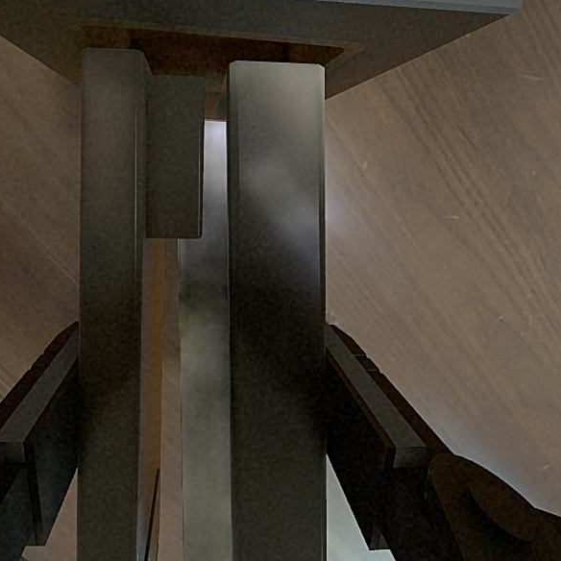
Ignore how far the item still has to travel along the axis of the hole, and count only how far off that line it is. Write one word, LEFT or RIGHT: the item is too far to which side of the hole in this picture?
LEFT

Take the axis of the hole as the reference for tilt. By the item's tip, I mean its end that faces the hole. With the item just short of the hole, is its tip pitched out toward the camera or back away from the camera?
Back away from the camera

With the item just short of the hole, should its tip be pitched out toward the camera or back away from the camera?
Out toward the camera

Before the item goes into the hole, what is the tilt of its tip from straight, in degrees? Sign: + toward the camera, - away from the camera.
-7°
